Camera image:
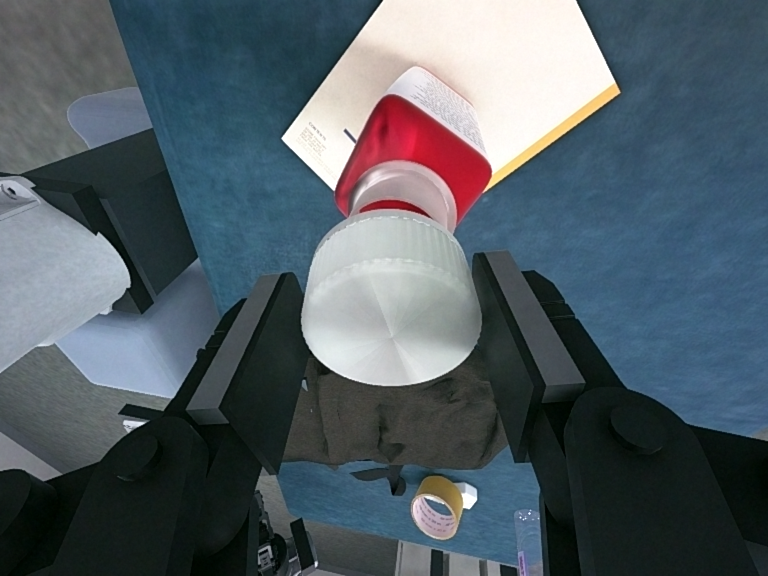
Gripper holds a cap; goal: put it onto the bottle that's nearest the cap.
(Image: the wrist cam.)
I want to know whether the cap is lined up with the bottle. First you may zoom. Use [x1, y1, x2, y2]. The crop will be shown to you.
[250, 80, 560, 390]
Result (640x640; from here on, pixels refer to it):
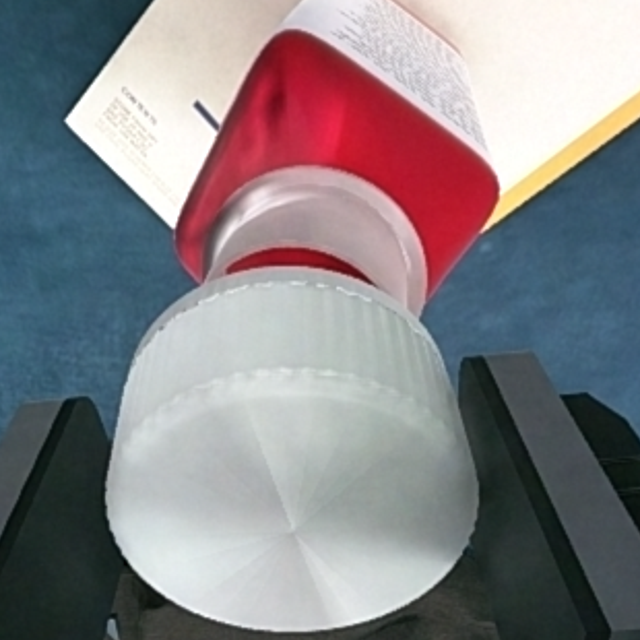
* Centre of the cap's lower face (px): (288, 412)
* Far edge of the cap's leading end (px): (260, 520)
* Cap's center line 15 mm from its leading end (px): (290, 496)
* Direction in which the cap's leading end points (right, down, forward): [0.00, -0.64, 0.77]
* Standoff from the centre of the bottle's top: 22.8 mm
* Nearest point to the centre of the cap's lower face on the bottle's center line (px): (272, 435)
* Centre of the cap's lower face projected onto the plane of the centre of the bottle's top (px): (310, 323)
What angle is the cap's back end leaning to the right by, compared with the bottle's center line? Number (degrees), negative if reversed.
+10
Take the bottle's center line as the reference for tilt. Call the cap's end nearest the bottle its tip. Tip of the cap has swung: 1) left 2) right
1
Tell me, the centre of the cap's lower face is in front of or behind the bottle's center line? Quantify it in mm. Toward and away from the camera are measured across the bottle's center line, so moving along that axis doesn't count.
In front, 4.5 mm
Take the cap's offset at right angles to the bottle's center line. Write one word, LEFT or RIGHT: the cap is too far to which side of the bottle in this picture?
RIGHT
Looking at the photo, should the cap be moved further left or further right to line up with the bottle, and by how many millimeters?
Further left, 1.2 mm
